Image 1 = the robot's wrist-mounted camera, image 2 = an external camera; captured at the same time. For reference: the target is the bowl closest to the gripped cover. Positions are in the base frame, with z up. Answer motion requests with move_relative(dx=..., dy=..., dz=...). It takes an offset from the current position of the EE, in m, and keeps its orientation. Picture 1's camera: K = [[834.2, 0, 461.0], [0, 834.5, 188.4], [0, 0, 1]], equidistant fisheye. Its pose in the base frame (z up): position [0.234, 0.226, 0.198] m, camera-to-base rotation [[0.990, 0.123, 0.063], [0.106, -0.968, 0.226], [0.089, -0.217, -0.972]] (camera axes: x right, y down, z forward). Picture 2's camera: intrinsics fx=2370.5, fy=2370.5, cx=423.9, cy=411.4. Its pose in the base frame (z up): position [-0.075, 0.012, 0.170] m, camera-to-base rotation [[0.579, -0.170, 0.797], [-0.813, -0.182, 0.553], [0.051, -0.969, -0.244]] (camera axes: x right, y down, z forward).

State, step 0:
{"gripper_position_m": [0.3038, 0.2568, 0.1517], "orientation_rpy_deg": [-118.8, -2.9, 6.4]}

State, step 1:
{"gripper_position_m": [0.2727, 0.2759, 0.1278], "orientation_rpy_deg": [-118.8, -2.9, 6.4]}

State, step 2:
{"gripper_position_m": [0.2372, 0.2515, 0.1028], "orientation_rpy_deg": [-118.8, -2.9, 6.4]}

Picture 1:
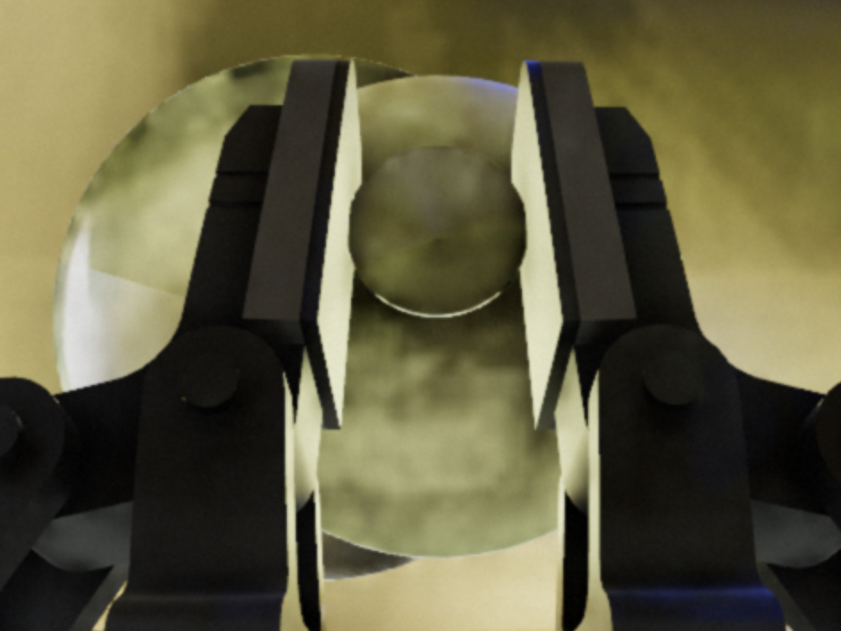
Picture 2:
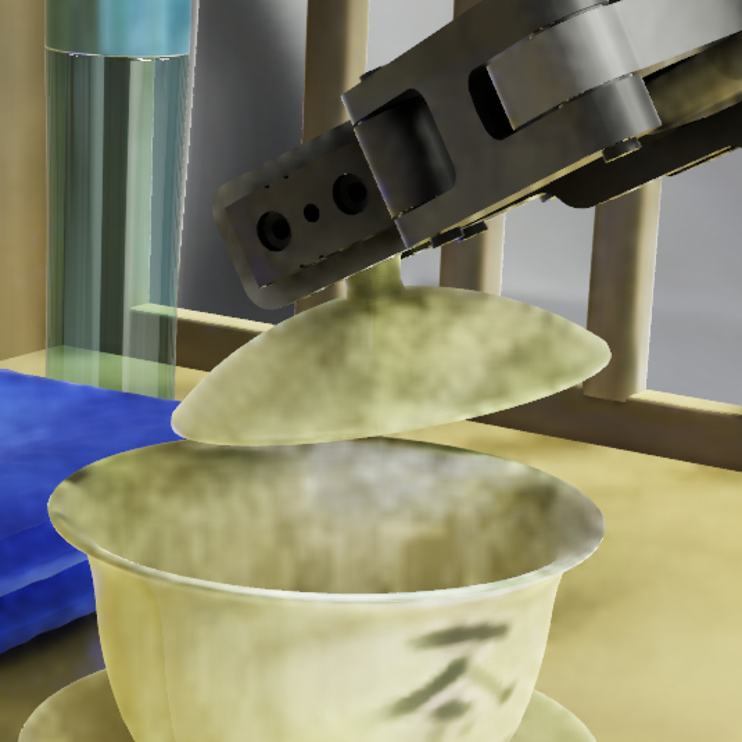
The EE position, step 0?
[0.3038, 0.2568, 0.1517]
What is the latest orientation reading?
[-118.8, -2.9, 6.4]
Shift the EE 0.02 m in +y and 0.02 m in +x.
move_relative(dx=0.0200, dy=0.0200, dz=0.0000)
